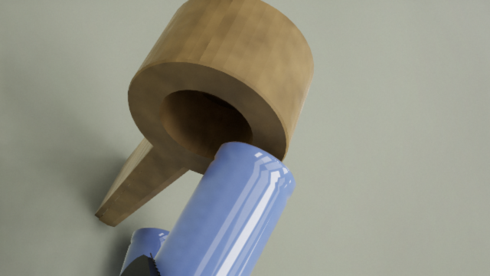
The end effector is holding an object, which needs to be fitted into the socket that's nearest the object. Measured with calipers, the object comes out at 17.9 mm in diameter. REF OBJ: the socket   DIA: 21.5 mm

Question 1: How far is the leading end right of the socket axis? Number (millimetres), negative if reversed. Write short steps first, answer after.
Leading end at (259, 163), socket at (205, 127)
Gap along the axis ≈ 3.6 mm
Pushed straight in, it lands at (264, 151)
Its miss has a component of 63.7 px right
Scale that way ≈ 4.64 px/mm
Offset = 63.7 / 4.64 = 13.7 mm
Answer: 13.7
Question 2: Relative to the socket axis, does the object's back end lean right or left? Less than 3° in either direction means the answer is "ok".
Left
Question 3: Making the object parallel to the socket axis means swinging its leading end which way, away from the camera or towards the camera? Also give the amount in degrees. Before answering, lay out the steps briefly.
If it were straight, the object would be seen about 54° from end-on
It's seen about 70° from end-on
Its back end leans 70 - 54 = 16° away from the camera, so its leading end points towards the camera
Answer: Away, 16°
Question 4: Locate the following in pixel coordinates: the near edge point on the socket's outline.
(216, 96)
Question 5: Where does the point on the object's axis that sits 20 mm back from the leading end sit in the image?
(213, 246)
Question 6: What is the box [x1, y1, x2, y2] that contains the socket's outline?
[159, 89, 252, 160]
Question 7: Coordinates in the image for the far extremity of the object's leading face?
(253, 175)
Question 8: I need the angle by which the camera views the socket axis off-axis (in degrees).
53°
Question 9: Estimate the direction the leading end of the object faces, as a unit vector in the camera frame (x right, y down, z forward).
[0.46, -0.81, 0.36]
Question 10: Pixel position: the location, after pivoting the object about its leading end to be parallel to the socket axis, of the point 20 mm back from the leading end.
(228, 243)
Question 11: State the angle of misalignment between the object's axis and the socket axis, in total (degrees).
18°
